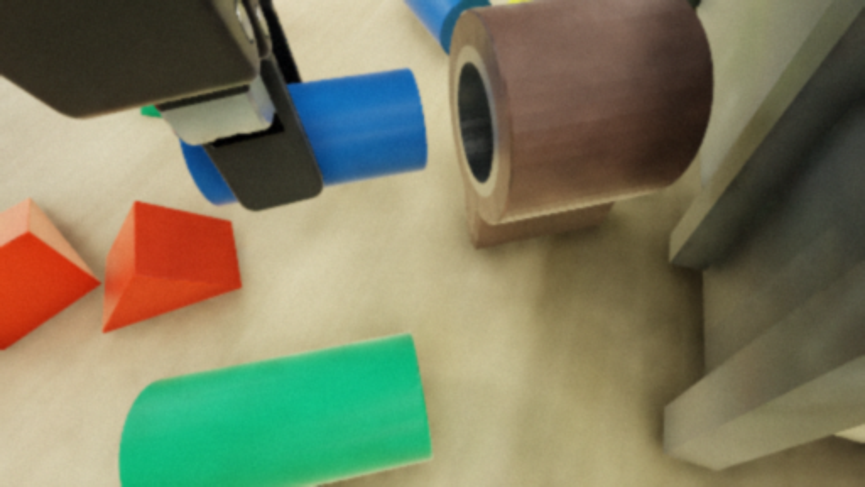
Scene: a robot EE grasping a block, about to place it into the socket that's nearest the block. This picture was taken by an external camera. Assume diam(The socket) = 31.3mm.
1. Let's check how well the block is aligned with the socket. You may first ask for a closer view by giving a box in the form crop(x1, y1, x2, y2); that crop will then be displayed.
crop(150, 0, 540, 390)
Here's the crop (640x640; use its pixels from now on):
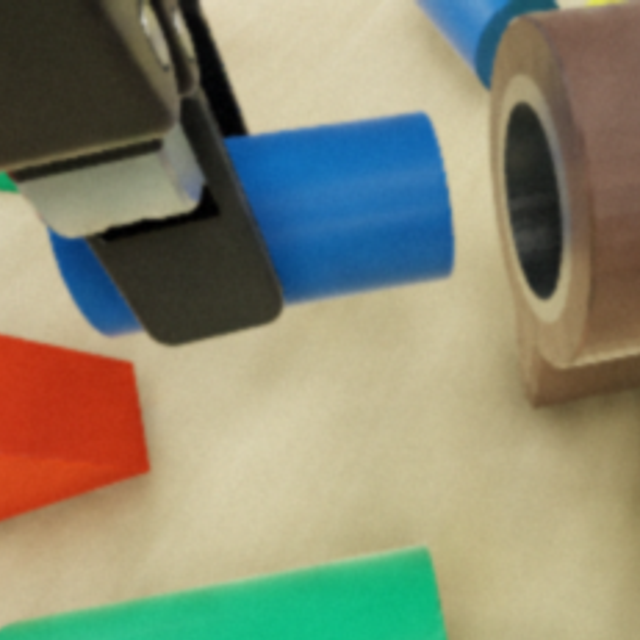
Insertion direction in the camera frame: [0.97, -0.19, 0.13]
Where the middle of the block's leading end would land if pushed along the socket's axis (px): [505, 187]
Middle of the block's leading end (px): [437, 198]
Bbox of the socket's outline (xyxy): [504, 100, 562, 300]
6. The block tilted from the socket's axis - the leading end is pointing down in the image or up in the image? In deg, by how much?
0 deg
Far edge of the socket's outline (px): [507, 207]
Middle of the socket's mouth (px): [530, 205]
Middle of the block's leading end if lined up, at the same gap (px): [454, 217]
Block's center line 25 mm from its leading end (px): [298, 219]
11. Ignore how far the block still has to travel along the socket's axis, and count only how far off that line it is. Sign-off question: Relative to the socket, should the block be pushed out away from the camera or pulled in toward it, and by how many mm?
In toward the camera, 15 mm
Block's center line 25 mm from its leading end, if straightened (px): [298, 220]
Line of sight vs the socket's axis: 74 deg
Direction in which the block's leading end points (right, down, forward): [0.97, -0.19, 0.13]
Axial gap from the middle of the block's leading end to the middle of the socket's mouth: 13 mm
